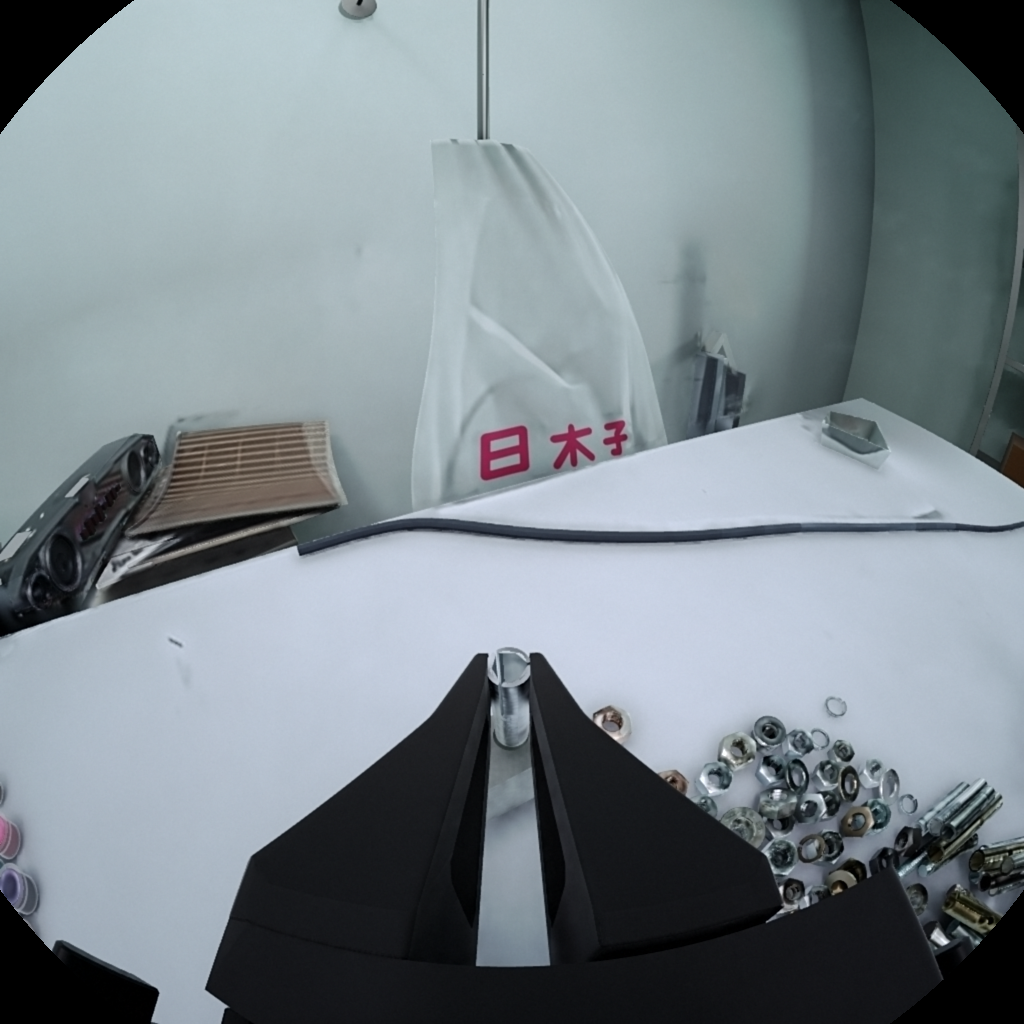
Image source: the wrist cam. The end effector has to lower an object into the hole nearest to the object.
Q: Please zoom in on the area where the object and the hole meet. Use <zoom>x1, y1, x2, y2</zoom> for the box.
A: <zoom>420, 630, 580, 790</zoom>
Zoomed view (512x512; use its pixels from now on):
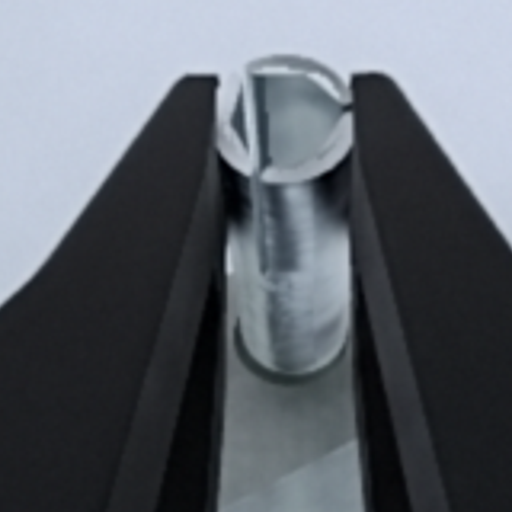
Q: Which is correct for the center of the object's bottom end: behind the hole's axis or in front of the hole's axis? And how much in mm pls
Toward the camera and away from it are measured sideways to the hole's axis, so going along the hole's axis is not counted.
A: In front, 2.6 mm
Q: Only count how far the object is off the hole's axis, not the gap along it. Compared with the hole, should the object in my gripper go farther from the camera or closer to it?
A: It should go farther from the camera.
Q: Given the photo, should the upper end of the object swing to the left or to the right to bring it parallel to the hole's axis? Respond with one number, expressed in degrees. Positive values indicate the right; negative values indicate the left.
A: 0.8
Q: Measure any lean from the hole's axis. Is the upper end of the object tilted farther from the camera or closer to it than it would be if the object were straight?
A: closer
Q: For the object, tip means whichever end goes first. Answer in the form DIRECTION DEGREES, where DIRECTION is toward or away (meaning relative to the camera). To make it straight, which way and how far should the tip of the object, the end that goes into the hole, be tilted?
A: toward 9.0
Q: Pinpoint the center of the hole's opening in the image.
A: (290, 336)
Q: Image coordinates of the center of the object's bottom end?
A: (294, 325)
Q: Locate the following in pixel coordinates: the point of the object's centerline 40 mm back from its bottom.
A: (285, 157)
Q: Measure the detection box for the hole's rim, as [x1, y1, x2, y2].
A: [233, 288, 347, 385]
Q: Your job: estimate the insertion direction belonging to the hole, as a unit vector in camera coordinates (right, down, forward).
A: [0.00, 0.83, 0.55]
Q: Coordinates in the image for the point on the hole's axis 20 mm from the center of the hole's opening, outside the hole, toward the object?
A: (288, 241)
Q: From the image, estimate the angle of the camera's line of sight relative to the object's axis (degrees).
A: 18.7°
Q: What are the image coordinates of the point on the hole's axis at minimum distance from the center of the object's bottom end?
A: (289, 303)
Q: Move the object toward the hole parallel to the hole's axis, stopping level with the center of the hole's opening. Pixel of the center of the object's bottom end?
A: (294, 357)
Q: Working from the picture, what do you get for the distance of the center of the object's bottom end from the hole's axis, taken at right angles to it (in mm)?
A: 2.6 mm
